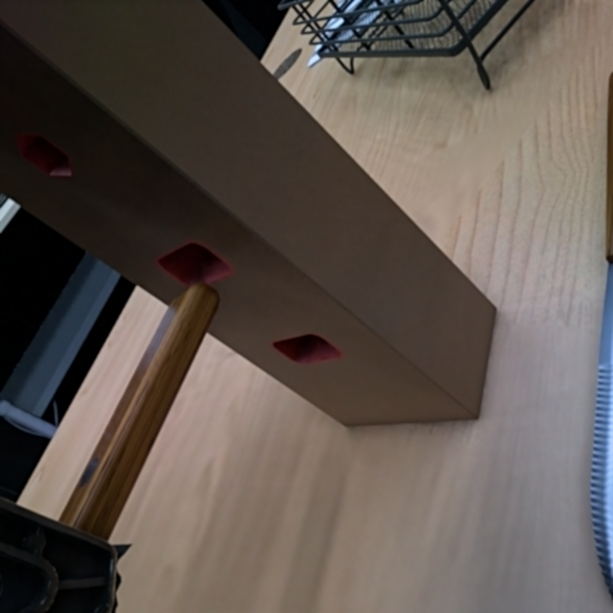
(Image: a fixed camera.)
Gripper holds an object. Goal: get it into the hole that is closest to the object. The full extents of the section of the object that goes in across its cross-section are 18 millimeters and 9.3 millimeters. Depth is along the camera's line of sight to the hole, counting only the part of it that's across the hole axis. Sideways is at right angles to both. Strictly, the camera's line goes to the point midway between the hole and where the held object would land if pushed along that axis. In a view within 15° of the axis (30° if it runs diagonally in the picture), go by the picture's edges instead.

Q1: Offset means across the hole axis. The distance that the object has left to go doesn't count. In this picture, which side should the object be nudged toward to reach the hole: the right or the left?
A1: It should be nudged toward the left.

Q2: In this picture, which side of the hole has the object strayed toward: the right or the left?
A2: It has strayed toward the right.

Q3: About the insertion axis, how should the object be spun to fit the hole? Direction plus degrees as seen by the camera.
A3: CW 7°

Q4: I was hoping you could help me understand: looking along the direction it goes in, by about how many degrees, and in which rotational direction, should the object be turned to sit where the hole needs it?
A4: 7° clockwise

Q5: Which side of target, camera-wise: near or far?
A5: Far.

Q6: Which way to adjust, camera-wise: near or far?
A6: Near.

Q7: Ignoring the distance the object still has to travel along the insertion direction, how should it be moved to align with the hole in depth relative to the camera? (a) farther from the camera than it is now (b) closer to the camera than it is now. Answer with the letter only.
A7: b

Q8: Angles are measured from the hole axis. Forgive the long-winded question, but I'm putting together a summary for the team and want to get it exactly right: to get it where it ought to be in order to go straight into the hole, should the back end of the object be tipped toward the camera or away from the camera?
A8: Away

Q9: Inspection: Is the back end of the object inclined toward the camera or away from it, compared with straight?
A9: The back end is inclined 4° toward the camera.

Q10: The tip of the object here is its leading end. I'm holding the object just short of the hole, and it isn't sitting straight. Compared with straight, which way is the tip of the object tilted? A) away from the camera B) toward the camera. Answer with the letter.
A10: A
